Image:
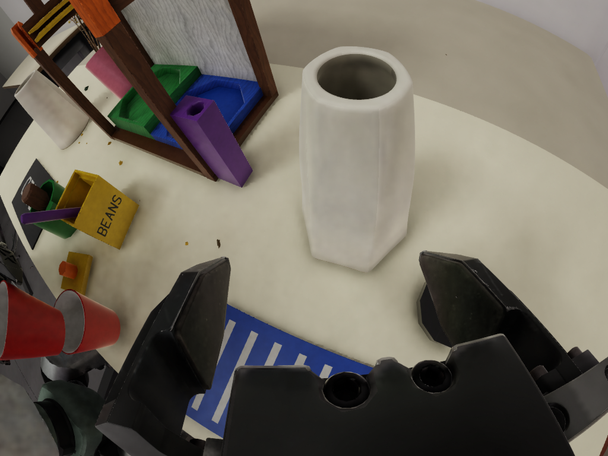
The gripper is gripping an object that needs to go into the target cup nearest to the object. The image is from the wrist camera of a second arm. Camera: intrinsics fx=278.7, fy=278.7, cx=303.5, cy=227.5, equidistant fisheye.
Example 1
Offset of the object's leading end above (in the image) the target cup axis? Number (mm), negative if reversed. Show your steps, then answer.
Leading end at (55, 332), target cup at (67, 321)
Gap along the axis ≈ 15.7 mm
Pushed straight in, it lands at (71, 334)
Its miss has a component of 12.2 px down in the image
Scale that way ≈ 1.23 px/mm
Offset = 12.2 / 1.23 = 9.9 mm
So: -9.9

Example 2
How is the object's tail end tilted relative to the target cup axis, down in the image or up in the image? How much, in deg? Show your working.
Leading end at (55, 332)
30 mm back along its center line: (22, 325)
If it were straight, that would be at (23, 327)
The difference has a component of 1.2 px up in the image
At about 1.44 px/mm, that's 1.2 / 1.44 = 0.8 mm
Its tail end leans asin(0.8 / 30) = 2° that way, so its leading end points down in the image
So: up, 2°

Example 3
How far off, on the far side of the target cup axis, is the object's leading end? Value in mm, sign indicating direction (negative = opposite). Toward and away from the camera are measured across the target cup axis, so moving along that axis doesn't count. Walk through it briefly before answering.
Leading end at (55, 332), target cup at (67, 321)
Gap along the axis ≈ 15.7 mm
Pushed straight in, it lands at (71, 334)
Its miss has a component of 4.4 px closer to the camera
Scale that way ≈ 0.65 px/mm
Offset = 4.4 / 0.65 = 6.8 mm
So: -6.8

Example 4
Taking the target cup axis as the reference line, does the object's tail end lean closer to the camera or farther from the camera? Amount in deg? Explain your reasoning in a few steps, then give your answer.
Leading end at (55, 332)
30 mm back along its center line: (22, 325)
If it were straight, that would be at (23, 327)
The difference has a component of 1.8 px farther from the camera
At about 0.55 px/mm, that's 1.8 / 0.55 = 3.3 mm
Its tail end leans asin(3.3 / 30) = 6° that way, so its leading end points closer to the camera
So: farther, 6°

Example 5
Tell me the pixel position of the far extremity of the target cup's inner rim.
(52, 319)

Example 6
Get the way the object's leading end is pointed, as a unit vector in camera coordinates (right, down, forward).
[0.25, 0.37, 0.90]

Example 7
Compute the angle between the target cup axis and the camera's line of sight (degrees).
56°

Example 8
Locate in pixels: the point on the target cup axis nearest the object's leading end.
(52, 318)

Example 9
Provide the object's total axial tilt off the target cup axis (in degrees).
6°
